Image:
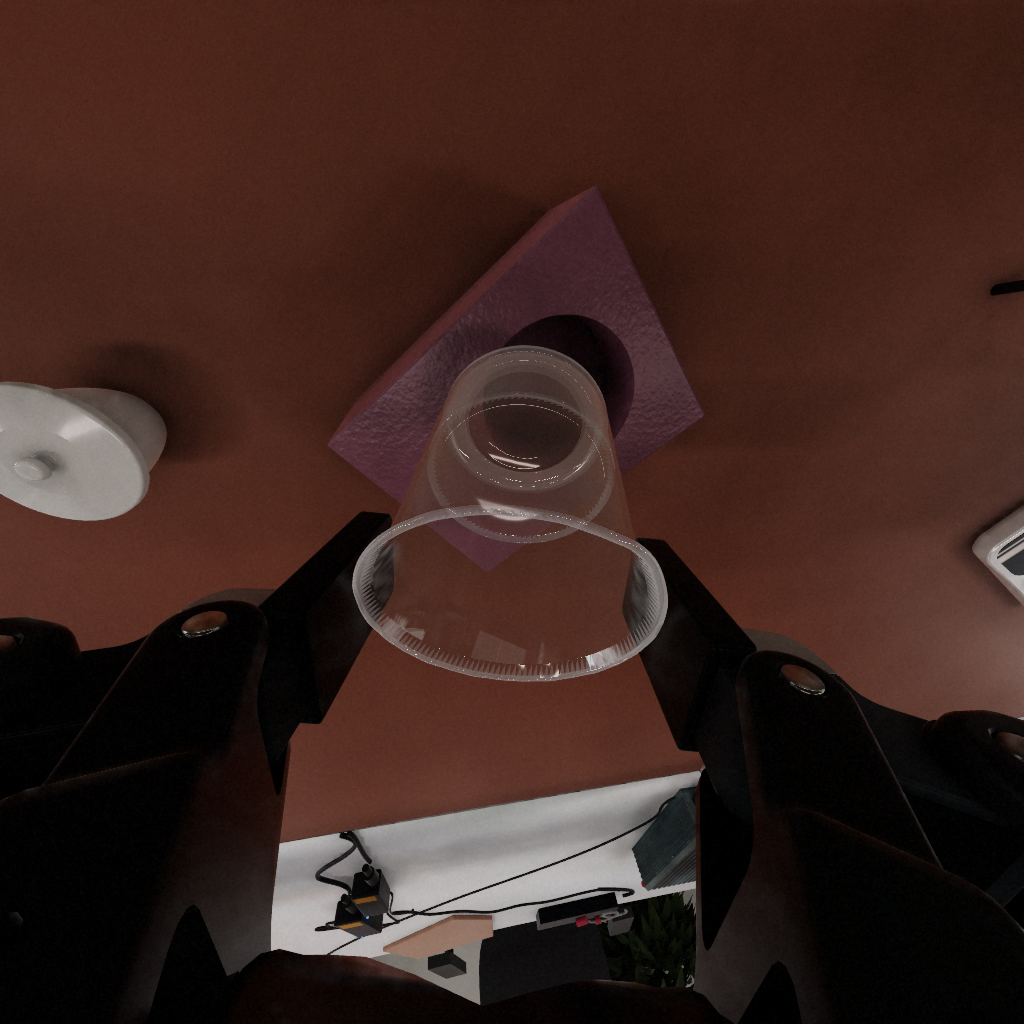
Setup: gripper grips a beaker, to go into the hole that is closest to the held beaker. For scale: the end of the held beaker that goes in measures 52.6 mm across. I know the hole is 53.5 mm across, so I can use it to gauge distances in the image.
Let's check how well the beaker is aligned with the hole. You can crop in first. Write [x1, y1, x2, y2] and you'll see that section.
[240, 210, 710, 680]
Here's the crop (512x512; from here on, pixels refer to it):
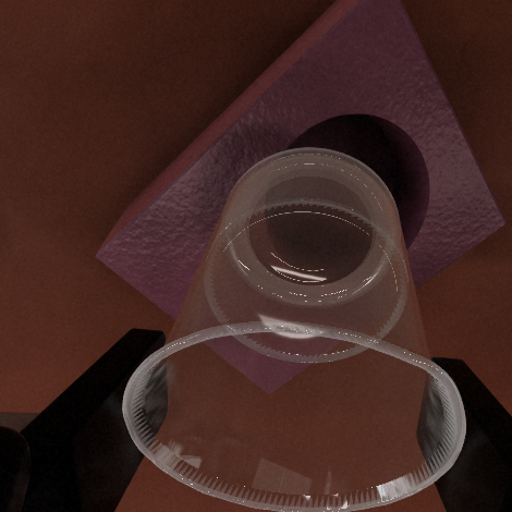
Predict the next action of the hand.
Tilt the beaker's tail end 13 degrees right and 10 degrees up in the image, pivoting on its leading end. Shift the beaker 13.8 mm right and 4.6 mm up in the image. Then guide it straight in.
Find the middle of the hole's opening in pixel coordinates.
(348, 208)
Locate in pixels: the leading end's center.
(310, 233)
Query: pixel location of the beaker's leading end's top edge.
(311, 145)
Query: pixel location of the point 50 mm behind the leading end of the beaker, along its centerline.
(299, 354)
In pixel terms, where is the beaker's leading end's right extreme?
(396, 239)
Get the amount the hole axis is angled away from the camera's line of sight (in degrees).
23 degrees
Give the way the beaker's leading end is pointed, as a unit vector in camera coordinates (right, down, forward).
[0.07, -0.69, 0.72]
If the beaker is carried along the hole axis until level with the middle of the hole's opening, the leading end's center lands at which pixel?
(306, 224)
